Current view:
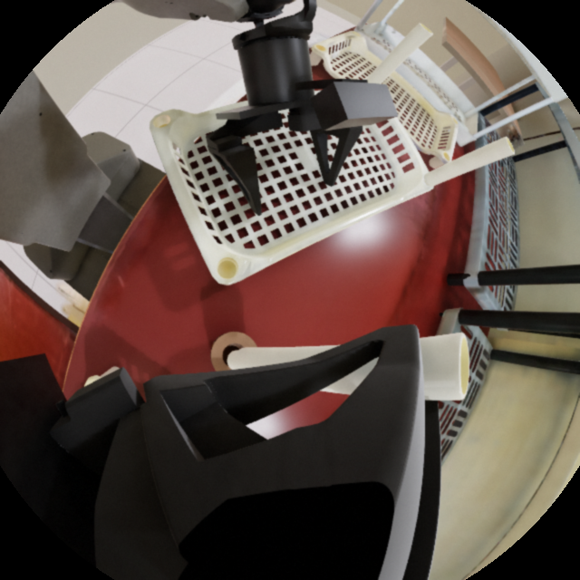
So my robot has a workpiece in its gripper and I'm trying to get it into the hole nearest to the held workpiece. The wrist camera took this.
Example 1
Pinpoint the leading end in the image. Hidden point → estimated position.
(236, 360)

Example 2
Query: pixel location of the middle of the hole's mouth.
(235, 355)

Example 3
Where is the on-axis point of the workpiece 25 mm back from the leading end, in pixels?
(253, 362)

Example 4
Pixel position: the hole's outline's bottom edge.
(234, 368)

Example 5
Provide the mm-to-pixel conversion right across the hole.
1.2

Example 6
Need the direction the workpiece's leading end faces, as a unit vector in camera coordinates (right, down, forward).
[-0.63, 0.20, 0.75]

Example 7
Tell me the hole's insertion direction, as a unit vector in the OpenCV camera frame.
[-0.32, 0.28, 0.90]

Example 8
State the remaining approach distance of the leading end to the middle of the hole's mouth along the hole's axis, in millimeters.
Unclear when looking along the axis: about 5 to 25 mm. A look from the side would settle it.

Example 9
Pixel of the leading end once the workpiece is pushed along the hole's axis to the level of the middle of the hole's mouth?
(234, 360)

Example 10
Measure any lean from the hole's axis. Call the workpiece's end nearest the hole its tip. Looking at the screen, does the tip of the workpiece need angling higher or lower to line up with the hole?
Lower

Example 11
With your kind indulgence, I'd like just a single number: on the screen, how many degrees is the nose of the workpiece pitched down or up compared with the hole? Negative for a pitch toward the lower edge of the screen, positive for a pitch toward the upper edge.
+2°

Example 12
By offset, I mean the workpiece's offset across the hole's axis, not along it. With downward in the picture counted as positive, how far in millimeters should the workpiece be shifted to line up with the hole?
-4 mm

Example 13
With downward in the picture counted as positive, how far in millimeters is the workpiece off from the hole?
+4 mm

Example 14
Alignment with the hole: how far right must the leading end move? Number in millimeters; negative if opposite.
1

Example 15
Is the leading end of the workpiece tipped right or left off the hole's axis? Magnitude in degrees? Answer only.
20 degrees left
